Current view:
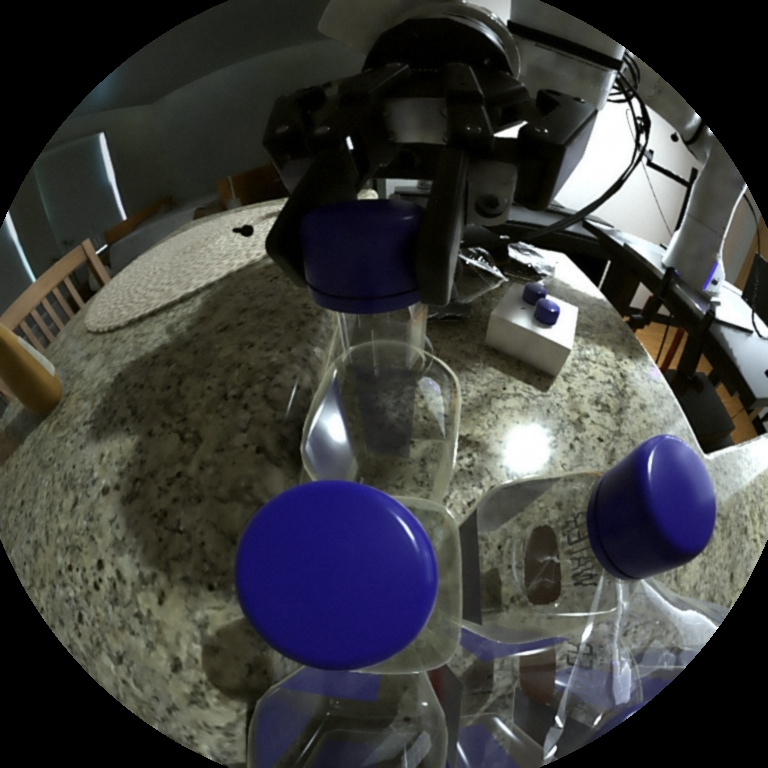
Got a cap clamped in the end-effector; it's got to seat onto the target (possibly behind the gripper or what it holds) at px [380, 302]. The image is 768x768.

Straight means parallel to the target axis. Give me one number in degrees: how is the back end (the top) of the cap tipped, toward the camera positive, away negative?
-3.1°
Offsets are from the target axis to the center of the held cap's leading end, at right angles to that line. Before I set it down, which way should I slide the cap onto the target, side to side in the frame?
Right
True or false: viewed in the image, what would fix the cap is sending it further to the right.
True
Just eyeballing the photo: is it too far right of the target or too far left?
It's too far left.
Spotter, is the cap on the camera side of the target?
Yes
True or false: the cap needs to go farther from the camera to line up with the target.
True
